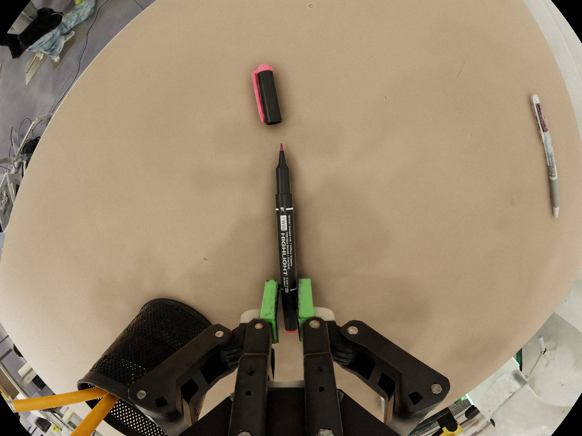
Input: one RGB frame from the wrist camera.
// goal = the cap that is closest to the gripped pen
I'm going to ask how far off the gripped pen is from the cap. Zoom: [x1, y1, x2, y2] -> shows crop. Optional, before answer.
[230, 100, 330, 200]
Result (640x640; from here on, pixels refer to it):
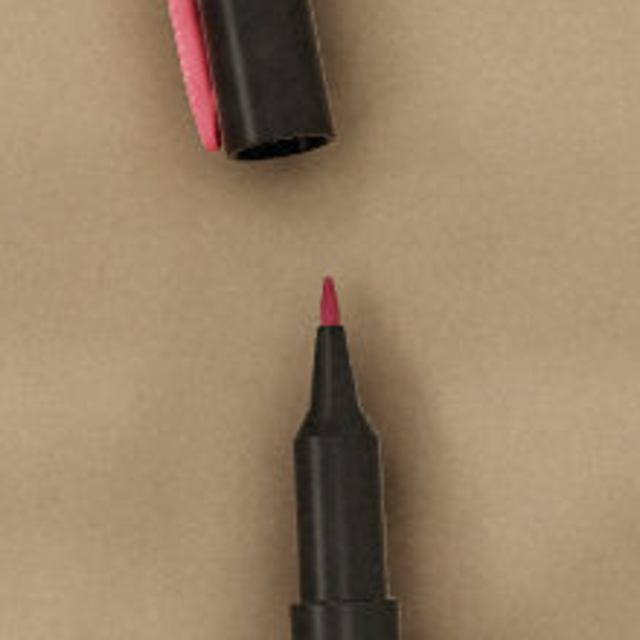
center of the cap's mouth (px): (281, 148)
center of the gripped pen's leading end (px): (328, 276)
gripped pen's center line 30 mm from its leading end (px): (343, 589)
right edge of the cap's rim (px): (327, 139)
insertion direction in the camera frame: [-0.18, -0.96, -0.22]
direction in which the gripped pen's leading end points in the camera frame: [-0.05, -0.99, -0.12]
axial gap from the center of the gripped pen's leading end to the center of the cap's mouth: 13 mm
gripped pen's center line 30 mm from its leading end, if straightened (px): (384, 582)
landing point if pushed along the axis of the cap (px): (305, 150)
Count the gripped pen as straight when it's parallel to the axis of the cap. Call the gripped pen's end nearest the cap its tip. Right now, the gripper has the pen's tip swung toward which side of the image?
Right
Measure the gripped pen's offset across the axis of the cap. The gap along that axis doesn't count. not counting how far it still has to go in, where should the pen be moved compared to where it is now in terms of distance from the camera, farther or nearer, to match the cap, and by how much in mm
nearer, 3 mm
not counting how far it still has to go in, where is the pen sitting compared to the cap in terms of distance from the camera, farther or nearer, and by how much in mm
farther, 3 mm
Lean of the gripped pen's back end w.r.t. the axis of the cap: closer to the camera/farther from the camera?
closer
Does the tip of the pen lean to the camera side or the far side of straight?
It leans to the far side, by 6.1°.
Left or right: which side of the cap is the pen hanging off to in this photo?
right
